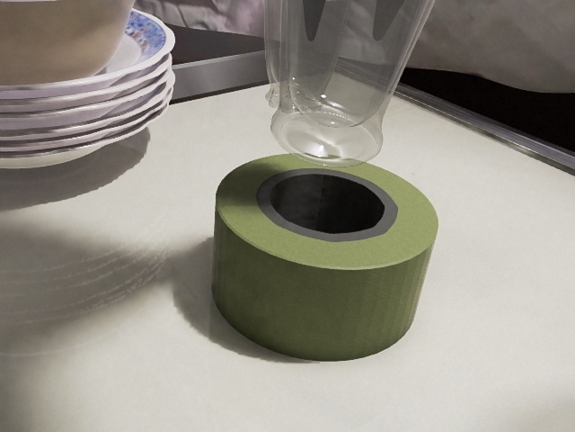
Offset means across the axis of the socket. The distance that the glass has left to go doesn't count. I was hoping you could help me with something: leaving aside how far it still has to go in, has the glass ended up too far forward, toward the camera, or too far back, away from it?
back
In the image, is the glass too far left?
Yes
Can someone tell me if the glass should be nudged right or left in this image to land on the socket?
It should be nudged right.
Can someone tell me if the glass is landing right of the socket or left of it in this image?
It's landing left of it.
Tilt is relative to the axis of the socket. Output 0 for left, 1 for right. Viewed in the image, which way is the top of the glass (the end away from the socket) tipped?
1
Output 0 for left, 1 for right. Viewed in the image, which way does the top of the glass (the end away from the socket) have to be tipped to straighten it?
0
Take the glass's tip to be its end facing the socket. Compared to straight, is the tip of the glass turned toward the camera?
No
